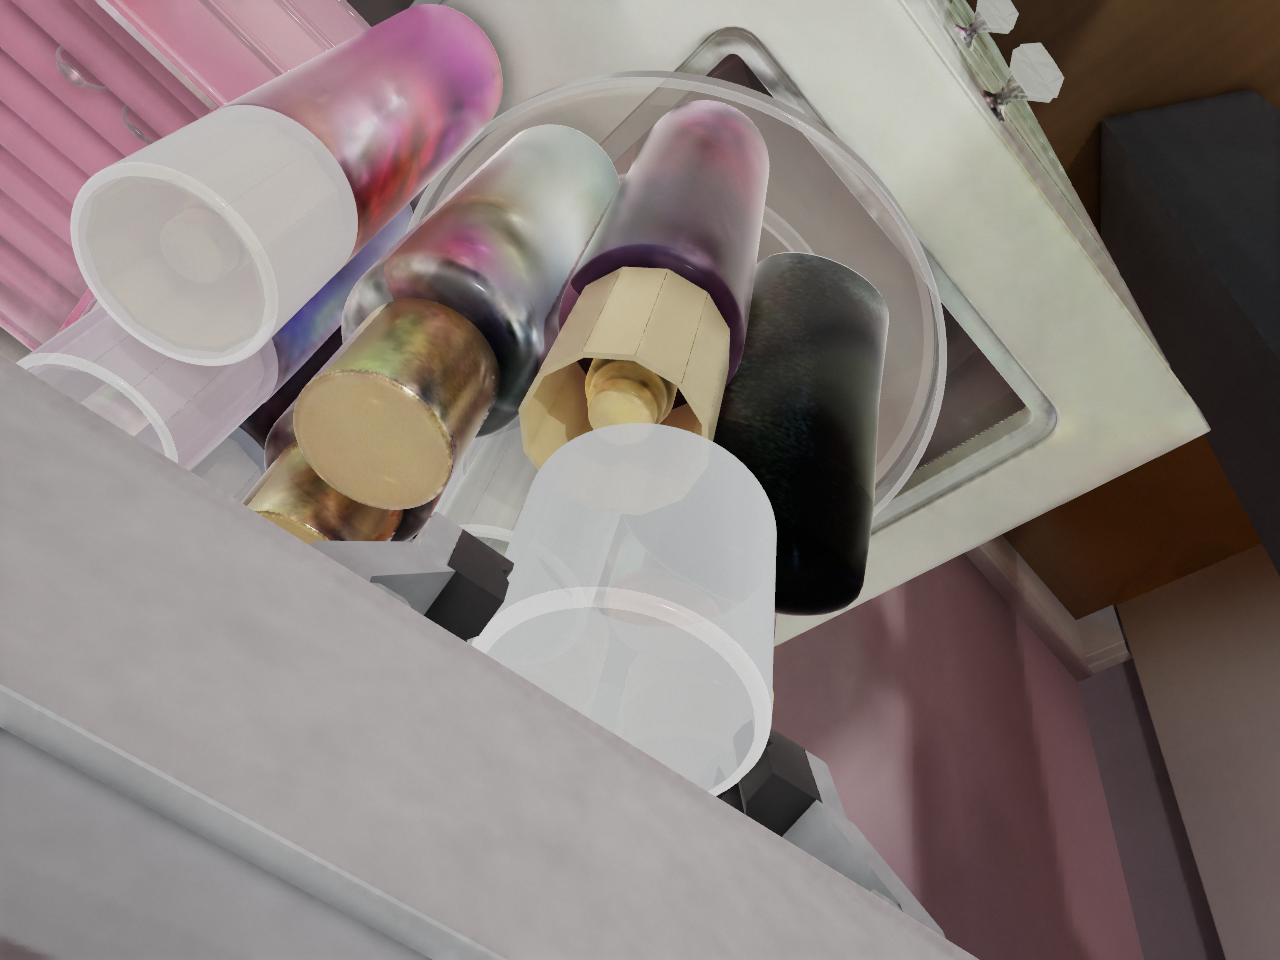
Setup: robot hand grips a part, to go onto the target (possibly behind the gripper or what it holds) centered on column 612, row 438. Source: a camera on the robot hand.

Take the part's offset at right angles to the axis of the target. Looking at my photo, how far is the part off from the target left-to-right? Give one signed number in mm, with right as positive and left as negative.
+13.0 mm
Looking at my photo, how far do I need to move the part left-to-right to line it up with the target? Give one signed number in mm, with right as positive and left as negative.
-13.0 mm
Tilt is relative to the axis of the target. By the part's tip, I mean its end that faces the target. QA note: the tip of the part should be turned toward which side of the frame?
Right
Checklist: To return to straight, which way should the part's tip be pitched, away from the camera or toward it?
The tip should be pitched 3° toward the camera.
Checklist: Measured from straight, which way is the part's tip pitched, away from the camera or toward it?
The tip is pitched 3° away from the camera.
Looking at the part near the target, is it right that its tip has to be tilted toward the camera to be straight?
Yes
